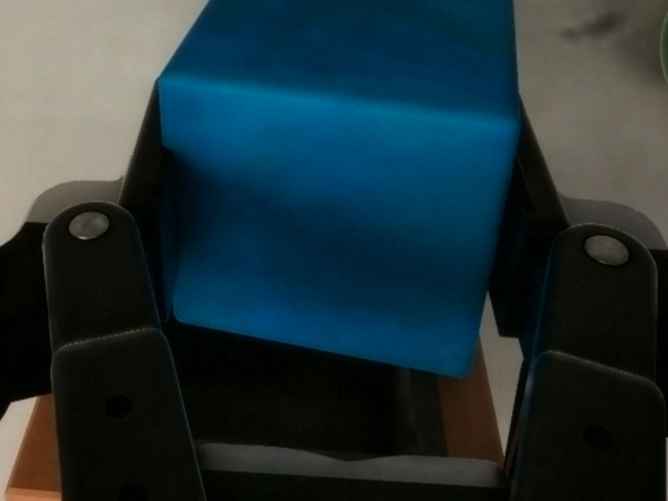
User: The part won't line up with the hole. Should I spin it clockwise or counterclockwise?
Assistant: Spin it 10° counterclockwise.

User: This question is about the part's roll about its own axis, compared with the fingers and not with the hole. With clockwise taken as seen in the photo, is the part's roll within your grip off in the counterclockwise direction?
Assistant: No

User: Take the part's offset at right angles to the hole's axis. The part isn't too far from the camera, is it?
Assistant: Yes, it is.

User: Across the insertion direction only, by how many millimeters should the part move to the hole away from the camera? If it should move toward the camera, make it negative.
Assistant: -4 mm

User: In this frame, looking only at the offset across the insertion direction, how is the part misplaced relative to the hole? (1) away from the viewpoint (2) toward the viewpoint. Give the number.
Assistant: 1

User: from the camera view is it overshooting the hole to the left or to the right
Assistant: to the right

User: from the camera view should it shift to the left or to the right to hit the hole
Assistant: to the left
